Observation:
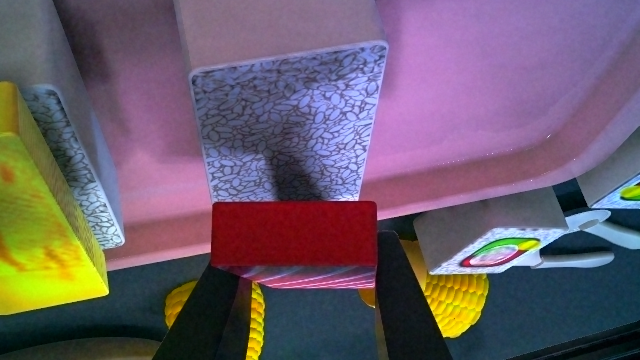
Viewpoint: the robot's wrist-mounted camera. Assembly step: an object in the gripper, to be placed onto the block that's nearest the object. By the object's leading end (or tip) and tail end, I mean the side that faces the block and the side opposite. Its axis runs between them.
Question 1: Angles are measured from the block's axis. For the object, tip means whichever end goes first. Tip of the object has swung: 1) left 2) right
2

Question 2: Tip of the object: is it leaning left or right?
Right.

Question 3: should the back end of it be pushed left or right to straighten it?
right

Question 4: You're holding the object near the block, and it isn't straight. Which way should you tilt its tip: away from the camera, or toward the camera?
away

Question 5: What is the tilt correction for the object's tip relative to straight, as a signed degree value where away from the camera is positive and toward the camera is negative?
+15.5°

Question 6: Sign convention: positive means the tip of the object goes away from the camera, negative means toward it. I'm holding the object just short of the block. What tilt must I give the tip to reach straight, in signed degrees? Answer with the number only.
15.5

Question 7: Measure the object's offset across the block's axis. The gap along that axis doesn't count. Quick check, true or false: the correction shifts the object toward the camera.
False

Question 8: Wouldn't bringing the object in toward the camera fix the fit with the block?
No
